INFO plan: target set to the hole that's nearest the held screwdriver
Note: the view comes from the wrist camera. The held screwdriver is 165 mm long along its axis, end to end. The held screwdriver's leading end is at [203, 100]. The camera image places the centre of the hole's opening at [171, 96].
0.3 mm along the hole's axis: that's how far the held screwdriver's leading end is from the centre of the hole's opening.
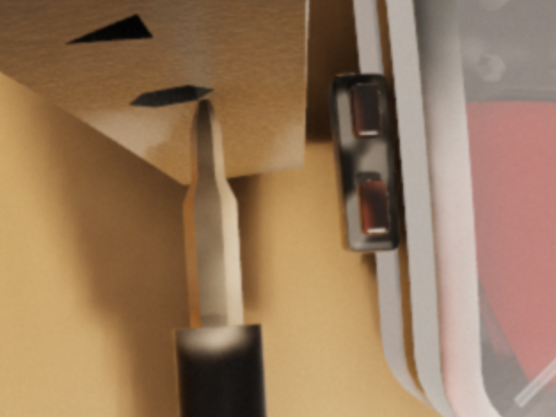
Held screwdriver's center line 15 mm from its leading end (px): [214, 283]
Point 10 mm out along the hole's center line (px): [190, 219]
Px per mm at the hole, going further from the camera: 2.7
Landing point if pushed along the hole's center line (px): [203, 97]
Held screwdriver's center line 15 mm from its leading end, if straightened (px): [231, 281]

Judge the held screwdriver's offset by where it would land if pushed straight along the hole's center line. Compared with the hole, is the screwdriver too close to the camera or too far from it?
Too far

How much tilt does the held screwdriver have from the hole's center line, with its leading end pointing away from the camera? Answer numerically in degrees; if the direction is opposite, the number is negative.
1.5

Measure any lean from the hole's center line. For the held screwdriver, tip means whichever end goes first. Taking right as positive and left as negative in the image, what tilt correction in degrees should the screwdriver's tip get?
-5.2°

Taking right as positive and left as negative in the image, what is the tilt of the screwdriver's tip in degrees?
5.2°
